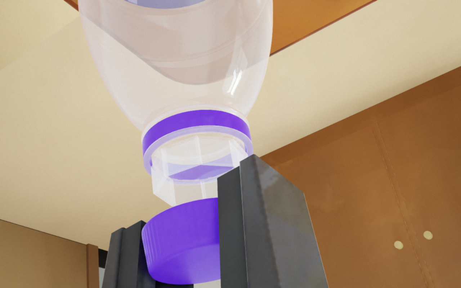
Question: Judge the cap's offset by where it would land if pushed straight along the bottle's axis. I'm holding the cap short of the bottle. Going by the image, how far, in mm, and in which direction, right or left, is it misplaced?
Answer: 2 mm, left
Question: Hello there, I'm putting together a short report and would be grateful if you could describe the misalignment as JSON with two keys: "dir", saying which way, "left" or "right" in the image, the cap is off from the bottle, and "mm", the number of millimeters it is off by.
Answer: {"dir": "left", "mm": 2}
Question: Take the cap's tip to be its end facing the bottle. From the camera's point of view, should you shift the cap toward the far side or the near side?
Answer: The near side
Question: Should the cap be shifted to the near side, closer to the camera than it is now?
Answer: Yes
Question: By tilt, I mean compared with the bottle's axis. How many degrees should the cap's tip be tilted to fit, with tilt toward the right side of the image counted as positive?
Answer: 3°
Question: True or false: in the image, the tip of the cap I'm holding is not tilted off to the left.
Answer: False
